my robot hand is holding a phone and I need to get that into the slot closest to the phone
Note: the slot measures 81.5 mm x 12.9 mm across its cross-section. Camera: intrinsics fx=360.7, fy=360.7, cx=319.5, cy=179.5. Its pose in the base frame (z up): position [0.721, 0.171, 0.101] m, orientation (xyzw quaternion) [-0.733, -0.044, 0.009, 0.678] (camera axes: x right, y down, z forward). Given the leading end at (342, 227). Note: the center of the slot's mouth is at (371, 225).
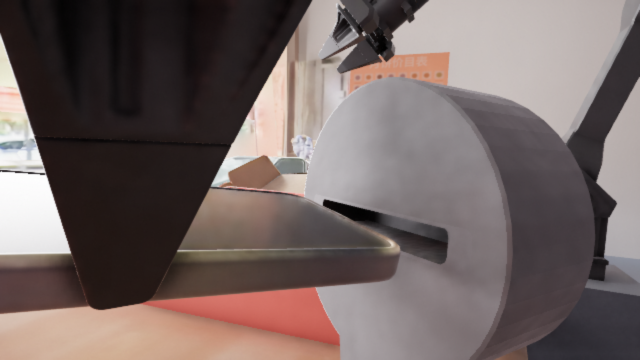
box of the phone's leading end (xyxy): [301, 196, 403, 273]
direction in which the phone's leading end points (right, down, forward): [0.83, 0.09, 0.55]
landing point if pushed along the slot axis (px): (372, 225)
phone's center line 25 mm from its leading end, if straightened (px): (287, 232)
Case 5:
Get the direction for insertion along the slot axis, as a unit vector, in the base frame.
[0.81, 0.58, 0.00]
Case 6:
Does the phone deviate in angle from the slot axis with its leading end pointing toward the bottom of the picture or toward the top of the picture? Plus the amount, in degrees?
down, 5°
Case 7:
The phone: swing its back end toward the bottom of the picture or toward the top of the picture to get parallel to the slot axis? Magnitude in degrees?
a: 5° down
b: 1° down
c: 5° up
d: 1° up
a
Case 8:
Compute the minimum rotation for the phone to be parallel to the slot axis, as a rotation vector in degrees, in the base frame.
[3, -5, -2]
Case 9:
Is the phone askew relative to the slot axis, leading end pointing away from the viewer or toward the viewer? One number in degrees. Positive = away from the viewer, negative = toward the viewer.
3
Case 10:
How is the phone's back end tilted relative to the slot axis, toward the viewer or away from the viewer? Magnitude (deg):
toward, 3°
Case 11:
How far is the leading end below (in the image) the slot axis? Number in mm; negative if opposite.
-0.1
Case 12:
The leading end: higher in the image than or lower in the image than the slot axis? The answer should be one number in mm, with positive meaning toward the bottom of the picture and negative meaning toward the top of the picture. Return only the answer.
-0.1
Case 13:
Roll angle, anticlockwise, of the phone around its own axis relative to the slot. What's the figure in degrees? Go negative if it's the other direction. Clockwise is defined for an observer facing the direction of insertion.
-7
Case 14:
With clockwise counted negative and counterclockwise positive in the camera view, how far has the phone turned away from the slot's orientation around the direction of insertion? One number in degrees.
-7°
